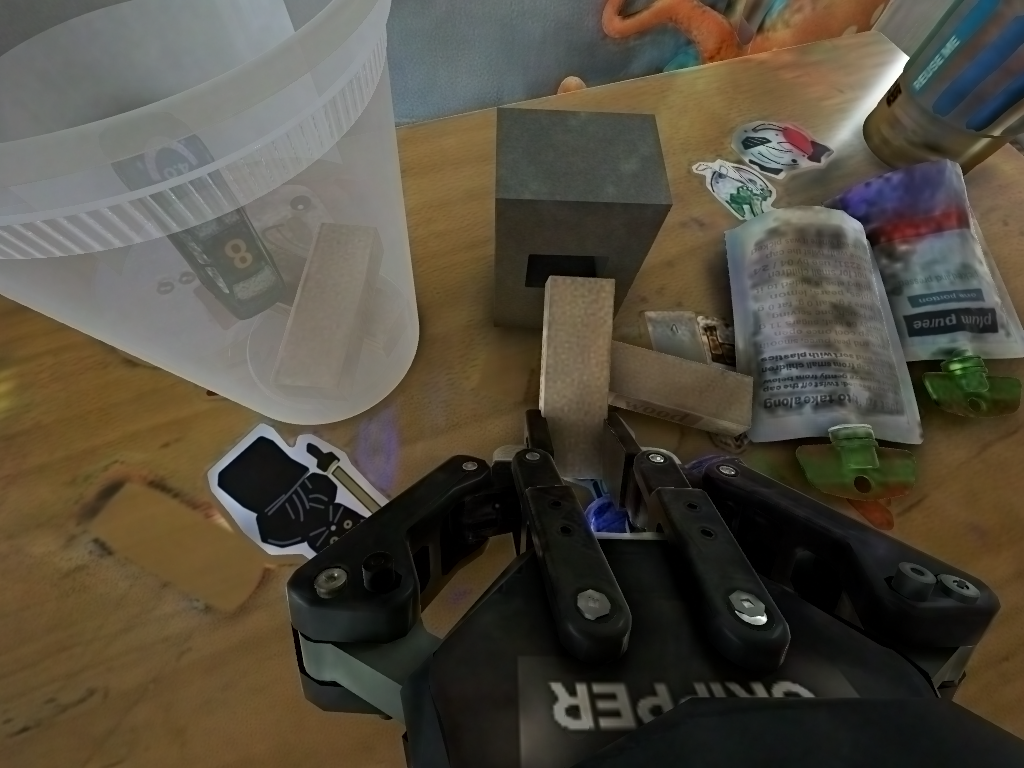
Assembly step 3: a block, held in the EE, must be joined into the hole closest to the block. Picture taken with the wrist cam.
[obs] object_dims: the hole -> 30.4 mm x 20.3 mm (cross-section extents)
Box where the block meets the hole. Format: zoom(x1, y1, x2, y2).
zoom(420, 170, 730, 480)
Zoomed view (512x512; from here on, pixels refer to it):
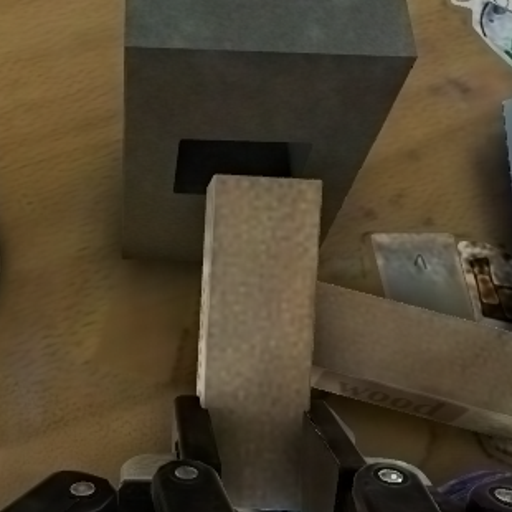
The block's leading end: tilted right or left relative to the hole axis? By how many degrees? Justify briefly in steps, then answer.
Leading end at (262, 182)
50 mm back along its center line: (251, 395)
If it were straight, that would be at (278, 382)
The difference has a component of 28.2 px left
At about 4.57 px/mm, that's 28.2 / 4.57 = 6.2 mm
Its back end leans asin(6.2 / 50) = 7° that way, so its leading end points right
Answer: Right, 7°
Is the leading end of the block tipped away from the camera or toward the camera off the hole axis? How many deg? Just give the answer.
Toward, 24°
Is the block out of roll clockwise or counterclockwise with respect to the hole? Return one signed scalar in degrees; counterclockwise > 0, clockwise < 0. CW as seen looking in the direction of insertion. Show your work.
Across its leading end, its midline runs from (210, 180) to (314, 185)
Matched to the hole, that would run from (210, 179) to (314, 185)
So it's rolled about 0°
Answer: 0
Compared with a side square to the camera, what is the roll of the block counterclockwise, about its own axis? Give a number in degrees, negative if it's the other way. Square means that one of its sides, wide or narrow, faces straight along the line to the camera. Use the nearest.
-10
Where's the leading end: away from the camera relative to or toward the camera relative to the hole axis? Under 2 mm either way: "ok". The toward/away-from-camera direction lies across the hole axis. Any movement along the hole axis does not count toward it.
ok
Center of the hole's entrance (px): (239, 169)
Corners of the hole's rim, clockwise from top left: (179, 138), (314, 142), (293, 196), (172, 193)
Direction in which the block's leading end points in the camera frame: [0.05, -1.00, -0.04]
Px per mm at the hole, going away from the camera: 2.6
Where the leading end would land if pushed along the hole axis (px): (261, 166)
